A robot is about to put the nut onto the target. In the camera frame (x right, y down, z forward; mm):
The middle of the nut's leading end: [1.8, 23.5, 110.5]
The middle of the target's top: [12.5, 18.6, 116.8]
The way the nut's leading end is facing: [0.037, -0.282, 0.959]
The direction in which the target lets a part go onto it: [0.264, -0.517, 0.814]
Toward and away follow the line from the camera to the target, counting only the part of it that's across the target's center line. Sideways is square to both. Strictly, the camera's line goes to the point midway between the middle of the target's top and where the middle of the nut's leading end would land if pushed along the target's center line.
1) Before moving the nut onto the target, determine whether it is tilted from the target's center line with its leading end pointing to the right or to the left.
Left
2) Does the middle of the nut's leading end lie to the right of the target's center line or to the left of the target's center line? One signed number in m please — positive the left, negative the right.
0.0079
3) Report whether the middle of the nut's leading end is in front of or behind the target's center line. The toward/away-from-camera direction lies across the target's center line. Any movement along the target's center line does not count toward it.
Behind
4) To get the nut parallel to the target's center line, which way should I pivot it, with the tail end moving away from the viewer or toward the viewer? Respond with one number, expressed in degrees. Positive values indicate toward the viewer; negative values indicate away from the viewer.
-18.5
